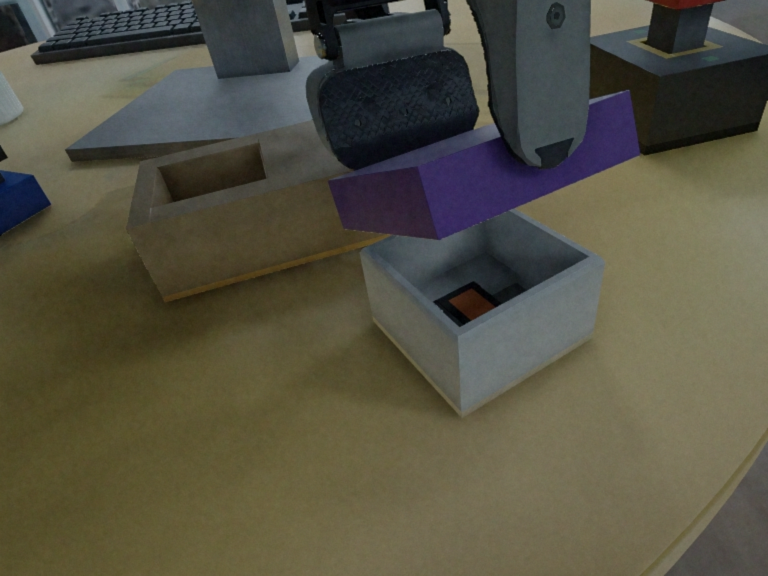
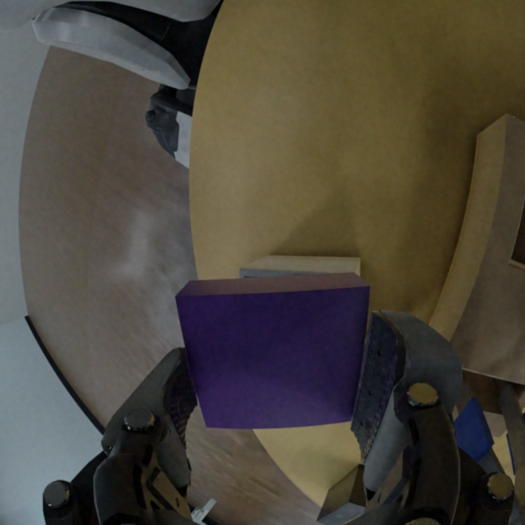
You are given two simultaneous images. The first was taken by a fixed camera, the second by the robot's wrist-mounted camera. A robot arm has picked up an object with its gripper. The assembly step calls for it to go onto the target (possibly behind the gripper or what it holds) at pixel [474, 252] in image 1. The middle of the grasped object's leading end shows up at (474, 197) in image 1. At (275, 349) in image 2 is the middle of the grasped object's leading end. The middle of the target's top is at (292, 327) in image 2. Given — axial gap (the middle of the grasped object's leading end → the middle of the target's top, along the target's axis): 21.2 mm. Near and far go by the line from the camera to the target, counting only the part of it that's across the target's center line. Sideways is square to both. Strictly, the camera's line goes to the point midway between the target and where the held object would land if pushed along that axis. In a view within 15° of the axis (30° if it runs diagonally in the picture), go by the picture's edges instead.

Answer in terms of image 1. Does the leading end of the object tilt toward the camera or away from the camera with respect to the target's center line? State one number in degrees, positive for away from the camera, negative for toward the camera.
-20.7

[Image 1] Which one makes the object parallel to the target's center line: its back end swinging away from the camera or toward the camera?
toward

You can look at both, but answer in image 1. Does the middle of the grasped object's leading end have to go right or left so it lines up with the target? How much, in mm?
0 mm

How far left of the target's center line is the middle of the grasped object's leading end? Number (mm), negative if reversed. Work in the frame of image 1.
0

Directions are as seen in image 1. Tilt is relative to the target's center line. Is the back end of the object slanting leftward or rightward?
It slants leftward.

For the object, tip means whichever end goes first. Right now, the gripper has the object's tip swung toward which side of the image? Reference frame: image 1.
Right
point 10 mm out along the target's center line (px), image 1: (473, 227)
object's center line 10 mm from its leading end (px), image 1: (466, 165)
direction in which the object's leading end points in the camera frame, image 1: [0.30, 0.91, 0.28]
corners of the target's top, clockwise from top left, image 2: (237, 269), (353, 274), (346, 382), (247, 364)
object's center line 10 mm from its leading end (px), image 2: (275, 362)
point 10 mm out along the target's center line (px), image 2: (285, 337)
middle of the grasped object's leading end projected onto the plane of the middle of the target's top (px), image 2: (292, 328)
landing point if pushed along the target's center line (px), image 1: (475, 252)

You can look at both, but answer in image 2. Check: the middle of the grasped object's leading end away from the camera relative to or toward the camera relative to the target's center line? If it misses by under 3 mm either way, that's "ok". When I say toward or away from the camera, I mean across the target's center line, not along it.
ok
